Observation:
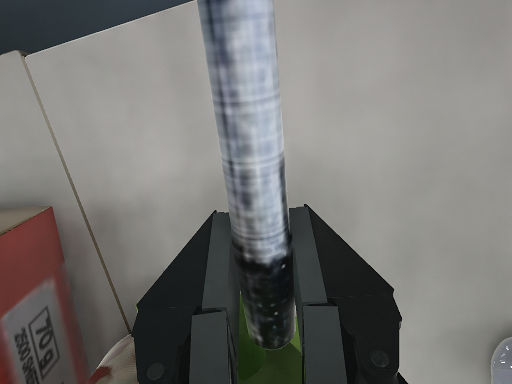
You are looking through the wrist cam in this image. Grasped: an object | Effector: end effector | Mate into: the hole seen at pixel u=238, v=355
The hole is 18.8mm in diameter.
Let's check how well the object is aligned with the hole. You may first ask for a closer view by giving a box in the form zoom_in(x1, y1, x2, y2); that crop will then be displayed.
zoom_in(160, 134, 410, 384)
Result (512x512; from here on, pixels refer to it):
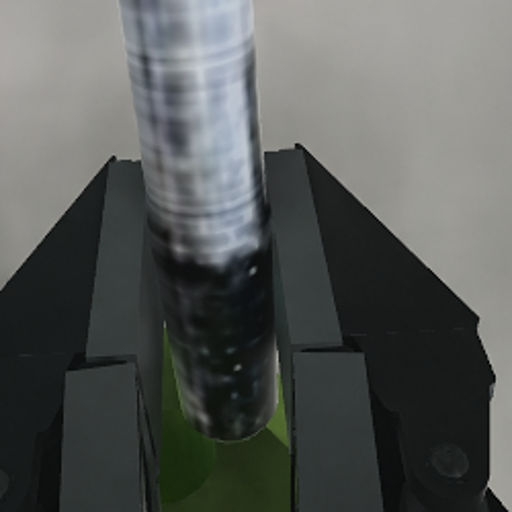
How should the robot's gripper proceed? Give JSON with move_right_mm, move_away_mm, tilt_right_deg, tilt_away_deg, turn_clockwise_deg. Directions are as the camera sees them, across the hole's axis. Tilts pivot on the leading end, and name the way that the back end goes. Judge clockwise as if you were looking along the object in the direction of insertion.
{"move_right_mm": -13.0, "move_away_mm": -4.0, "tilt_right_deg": -1, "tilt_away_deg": -2, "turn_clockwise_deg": 0}
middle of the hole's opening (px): (161, 454)
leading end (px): (230, 411)
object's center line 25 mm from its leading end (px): (218, 299)
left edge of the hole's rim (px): (105, 464)
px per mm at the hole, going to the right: 5.9
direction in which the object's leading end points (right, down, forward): [0.10, 0.89, 0.44]
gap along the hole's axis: 2.5 mm
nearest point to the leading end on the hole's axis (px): (159, 444)
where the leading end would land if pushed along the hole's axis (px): (231, 421)
